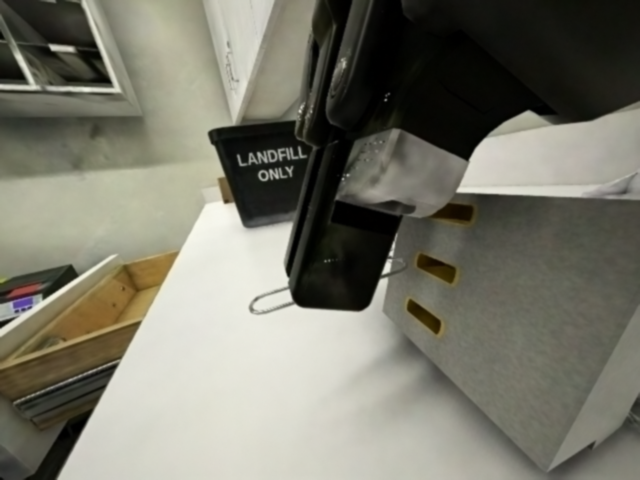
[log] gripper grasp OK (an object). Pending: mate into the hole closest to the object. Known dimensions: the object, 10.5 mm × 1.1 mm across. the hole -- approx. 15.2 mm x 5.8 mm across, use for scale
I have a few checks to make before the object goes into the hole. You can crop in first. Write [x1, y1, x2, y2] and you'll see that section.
[350, 190, 480, 320]
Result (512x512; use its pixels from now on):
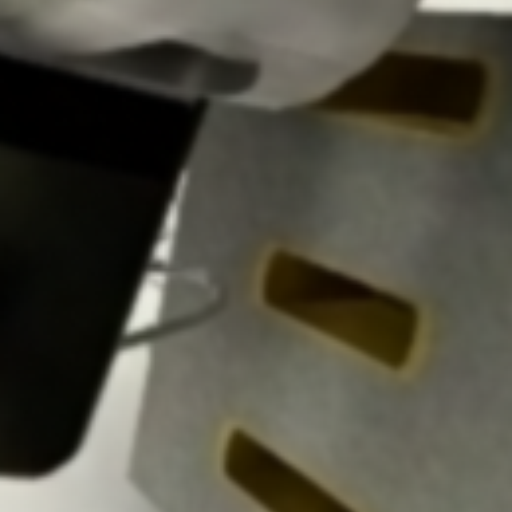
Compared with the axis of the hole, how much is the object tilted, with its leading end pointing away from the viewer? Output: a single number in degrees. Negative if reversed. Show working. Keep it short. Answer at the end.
If it were straight, the object would be seen about 48° from end-on
It's seen about 56° from end-on
Its tail end leans 56 - 48 = 8° away from the viewer, so its leading end points toward the viewer
Final answer: -8
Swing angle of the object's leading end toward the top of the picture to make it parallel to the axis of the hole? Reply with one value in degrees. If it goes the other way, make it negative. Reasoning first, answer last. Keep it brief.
Leading end at (214, 276)
10 mm back along its center line: (107, 309)
If it were straight, that would be at (110, 279)
The difference has a component of 30.1 px toward the bottom of the picture
At about 12.86 px/mm, that's 30.1 / 12.86 = 2.3 mm
Its tail end leans asin(2.3 / 10) = 13° that way, so its leading end points toward the top of the picture
Final answer: -13
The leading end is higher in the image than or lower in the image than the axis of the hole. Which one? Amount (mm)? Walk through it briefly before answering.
Leading end at (214, 276), hole at (332, 303)
Gap along the axis ≈ 12.9 mm
Pushed straight in, it lands at (333, 272)
Its miss has a component of 31.0 px toward the top of the picture
Scale that way ≈ 11.57 px/mm
Offset = 31.0 / 11.57 = 2.7 mm
Final answer: 2.7 mm higher
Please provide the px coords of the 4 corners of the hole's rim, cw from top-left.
(272, 244), (423, 307), (404, 374), (259, 301)
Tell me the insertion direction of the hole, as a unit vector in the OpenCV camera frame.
[0.95, 0.01, 0.32]
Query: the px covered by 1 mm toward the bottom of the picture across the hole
11.6
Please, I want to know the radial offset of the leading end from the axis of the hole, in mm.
2.7
